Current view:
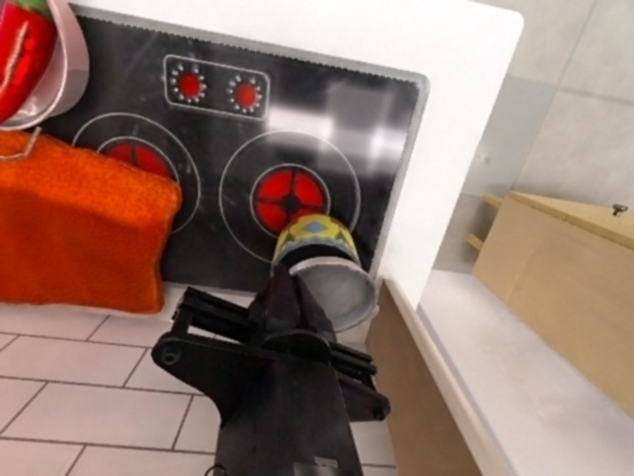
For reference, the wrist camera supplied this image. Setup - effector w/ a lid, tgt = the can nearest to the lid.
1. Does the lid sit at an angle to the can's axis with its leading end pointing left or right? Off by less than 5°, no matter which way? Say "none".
none

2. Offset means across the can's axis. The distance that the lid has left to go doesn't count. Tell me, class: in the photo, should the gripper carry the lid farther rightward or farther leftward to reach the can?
It should carry it farther leftward.

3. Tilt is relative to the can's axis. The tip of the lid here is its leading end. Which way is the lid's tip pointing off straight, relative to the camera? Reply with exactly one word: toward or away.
toward

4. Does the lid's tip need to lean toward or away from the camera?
It needs to lean away from the camera.

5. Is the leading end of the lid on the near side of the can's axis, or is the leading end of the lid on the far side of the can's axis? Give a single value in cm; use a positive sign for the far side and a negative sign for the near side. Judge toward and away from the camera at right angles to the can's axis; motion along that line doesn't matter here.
0.1

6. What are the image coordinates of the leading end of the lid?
(324, 291)

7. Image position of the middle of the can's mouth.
(316, 284)

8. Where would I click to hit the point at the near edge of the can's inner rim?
(313, 244)

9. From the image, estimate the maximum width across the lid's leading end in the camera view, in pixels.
91 px

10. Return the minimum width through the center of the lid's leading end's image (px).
63 px

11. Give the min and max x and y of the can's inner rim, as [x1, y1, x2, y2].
[271, 244, 360, 320]

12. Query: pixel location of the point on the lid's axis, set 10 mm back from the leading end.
(325, 303)

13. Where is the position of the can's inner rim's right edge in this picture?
(361, 282)

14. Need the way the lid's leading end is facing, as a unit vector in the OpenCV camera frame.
[-0.05, -0.59, 0.80]

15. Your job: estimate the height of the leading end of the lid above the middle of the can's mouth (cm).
0.7 cm

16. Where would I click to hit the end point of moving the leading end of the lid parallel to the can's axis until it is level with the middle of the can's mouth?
(323, 285)
